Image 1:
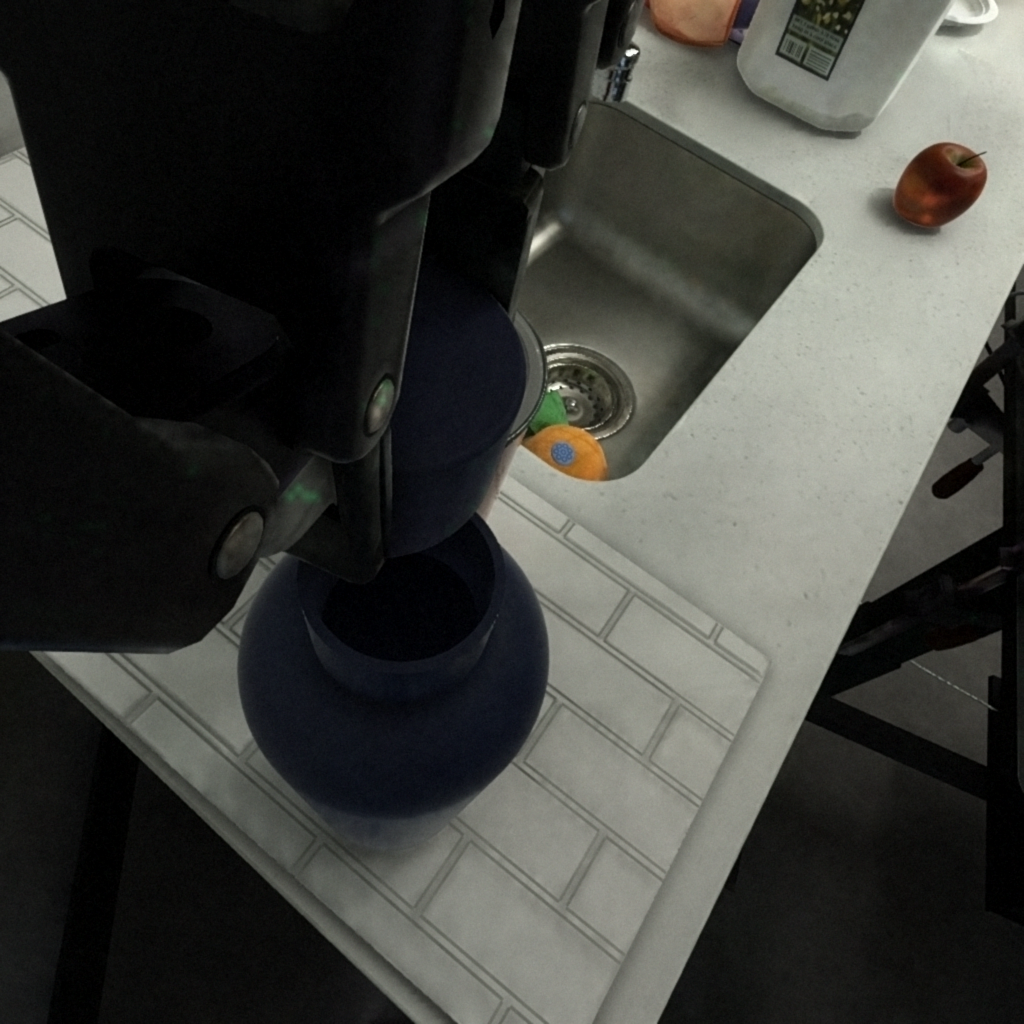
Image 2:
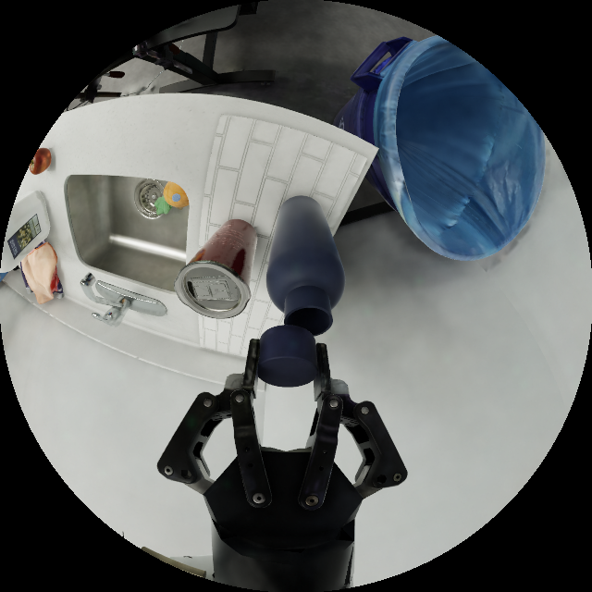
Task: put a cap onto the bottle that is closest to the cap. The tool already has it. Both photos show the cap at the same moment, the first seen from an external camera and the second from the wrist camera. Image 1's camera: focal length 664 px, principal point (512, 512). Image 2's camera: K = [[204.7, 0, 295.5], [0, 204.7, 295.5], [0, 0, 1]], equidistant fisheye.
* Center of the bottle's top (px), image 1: (404, 571)
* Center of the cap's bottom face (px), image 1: (373, 450)
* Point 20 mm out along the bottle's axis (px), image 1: (407, 518)
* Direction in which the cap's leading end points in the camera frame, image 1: [-0.23, 0.46, 0.86]
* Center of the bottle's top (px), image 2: (308, 322)
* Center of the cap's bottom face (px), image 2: (287, 343)
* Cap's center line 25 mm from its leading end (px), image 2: (286, 371)
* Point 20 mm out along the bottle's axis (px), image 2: (309, 345)
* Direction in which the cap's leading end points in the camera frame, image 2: [-0.01, -0.63, 0.78]
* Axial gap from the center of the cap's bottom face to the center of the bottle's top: 9.8 mm
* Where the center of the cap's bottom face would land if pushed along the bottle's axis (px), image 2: (287, 332)
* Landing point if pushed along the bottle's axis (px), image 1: (374, 479)
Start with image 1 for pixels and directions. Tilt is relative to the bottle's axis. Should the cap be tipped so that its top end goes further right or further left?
left
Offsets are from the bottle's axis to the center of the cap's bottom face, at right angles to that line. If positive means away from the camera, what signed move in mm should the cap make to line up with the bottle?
-19.1 mm
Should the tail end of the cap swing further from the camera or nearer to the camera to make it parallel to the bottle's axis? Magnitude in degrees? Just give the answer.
Further, 1°
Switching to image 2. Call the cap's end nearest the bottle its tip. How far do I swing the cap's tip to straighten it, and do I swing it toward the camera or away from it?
4°, toward the camera
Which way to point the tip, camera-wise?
Toward the camera.
